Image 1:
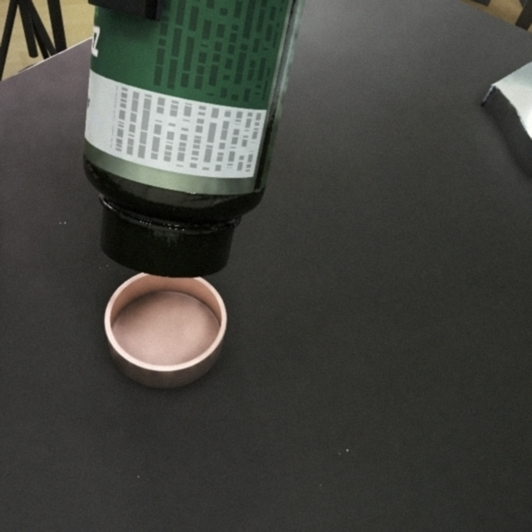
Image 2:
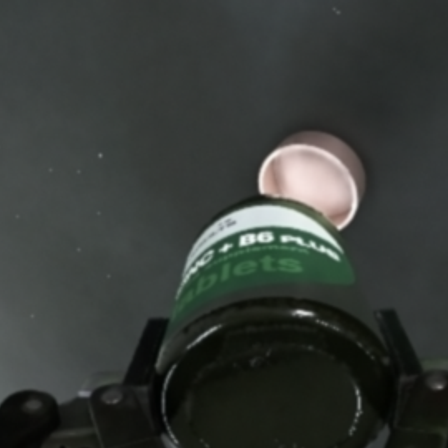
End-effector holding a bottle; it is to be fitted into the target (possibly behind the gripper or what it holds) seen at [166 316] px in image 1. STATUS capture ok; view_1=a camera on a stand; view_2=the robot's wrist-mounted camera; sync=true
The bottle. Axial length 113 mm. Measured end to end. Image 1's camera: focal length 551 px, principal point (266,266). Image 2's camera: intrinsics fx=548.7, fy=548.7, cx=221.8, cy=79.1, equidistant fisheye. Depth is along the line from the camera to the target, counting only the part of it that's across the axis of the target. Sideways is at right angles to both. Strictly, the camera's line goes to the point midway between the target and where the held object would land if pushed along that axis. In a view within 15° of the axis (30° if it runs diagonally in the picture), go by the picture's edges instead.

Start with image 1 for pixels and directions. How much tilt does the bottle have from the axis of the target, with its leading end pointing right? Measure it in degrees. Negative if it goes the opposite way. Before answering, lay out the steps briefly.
Leading end at (165,249)
50 mm back along its center line: (185,116)
If it were straight, that would be at (165,146)
The difference has a component of 20.5 px right
At about 3.13 px/mm, that's 20.5 / 3.13 = 6.5 mm
Its rear end leans asin(6.5 / 50) = 7° that way, so its leading end points left
So: -7

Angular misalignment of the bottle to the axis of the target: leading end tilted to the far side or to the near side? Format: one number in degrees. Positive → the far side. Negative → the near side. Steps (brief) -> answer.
If it were straight, the bottle would be seen about 39° from end-on
It's seen about 67° from end-on
Its rear end leans 67 - 39 = 28° to the far side, so its leading end points to the near side
So: -28

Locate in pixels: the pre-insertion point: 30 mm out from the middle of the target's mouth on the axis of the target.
(166,276)

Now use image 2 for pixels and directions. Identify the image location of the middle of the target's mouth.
(306,192)

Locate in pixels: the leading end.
(268,244)

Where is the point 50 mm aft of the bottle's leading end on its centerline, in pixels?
(270,298)

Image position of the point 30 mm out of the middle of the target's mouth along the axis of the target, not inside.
(284,224)

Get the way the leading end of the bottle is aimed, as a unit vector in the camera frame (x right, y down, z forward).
[0.06, -0.10, 0.99]

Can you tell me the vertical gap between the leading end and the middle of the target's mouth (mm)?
47.3 mm

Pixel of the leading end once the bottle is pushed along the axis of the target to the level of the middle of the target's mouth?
(305,191)

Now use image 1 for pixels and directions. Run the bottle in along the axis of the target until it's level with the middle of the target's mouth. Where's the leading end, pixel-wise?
(165,316)
